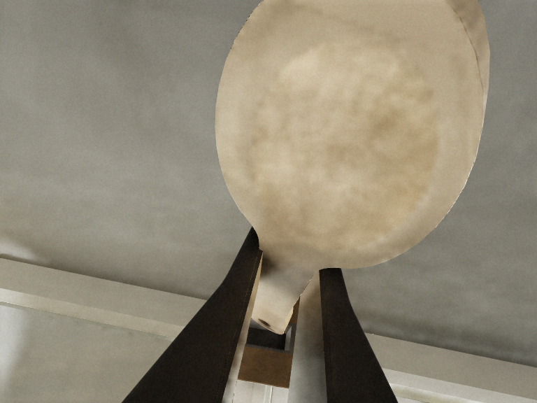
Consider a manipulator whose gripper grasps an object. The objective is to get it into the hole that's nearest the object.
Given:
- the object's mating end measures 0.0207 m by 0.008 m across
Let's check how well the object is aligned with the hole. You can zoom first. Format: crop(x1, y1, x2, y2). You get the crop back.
crop(210, 260, 320, 370)
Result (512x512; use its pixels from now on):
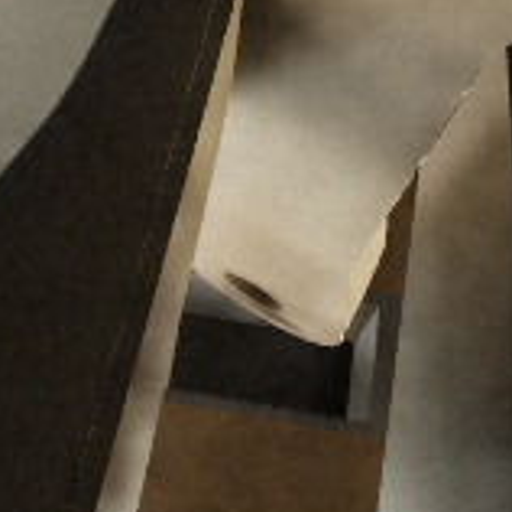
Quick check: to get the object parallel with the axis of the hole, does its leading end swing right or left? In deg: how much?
1 degree right
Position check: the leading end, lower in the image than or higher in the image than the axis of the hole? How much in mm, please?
4.0 mm higher
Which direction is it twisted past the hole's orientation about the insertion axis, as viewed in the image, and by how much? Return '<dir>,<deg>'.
clockwise,21
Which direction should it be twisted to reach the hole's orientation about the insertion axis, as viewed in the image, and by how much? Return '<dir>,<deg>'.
counterclockwise,21
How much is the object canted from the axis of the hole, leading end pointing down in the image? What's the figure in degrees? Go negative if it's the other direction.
0
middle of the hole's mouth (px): (271, 344)
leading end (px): (265, 276)
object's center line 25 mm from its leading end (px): (281, 225)
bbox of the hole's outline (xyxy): [159, 270, 379, 422]
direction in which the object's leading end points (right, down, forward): [-0.07, 0.56, 0.83]
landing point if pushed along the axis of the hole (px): (257, 310)
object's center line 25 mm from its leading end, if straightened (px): (277, 226)
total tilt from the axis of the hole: 1 degree
